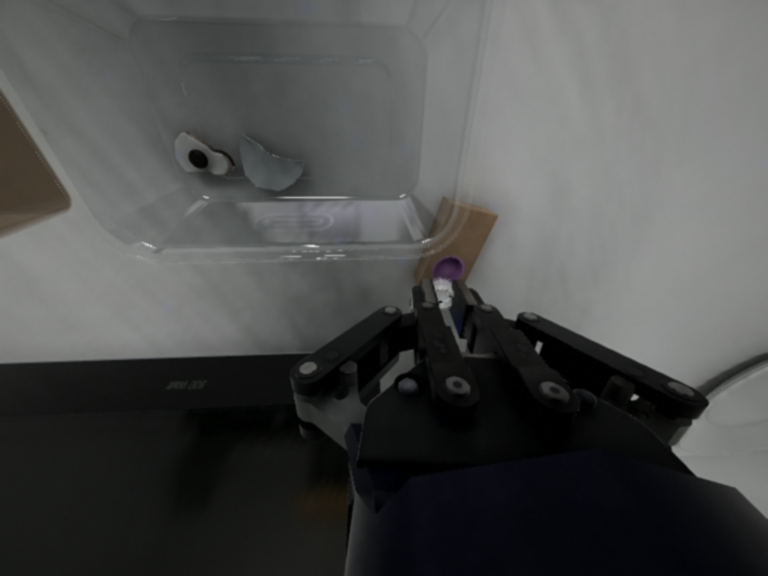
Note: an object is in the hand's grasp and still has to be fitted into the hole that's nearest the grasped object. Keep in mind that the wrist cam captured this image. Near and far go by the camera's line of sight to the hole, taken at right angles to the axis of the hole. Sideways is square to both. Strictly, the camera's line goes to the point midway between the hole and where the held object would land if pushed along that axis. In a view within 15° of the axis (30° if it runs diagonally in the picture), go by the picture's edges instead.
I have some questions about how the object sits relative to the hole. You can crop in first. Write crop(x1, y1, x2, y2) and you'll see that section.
crop(390, 220, 490, 320)
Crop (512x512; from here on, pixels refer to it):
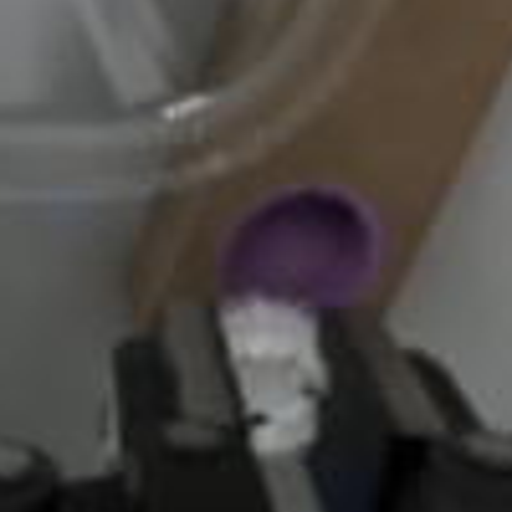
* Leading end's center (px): [261, 351]
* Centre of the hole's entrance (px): [296, 260]
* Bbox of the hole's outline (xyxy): [221, 192, 370, 324]
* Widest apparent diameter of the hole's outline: 156 px
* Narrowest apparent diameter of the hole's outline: 125 px
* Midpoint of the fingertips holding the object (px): [258, 375]
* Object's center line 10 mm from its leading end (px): [264, 397]
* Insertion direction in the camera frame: [-0.07, -0.53, 0.84]
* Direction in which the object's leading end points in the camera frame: [0.14, -0.58, 0.80]
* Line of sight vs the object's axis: 36 degrees
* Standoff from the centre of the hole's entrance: 15.6 mm
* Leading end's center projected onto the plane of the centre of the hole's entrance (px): [232, 292]
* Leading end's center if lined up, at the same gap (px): [330, 316]
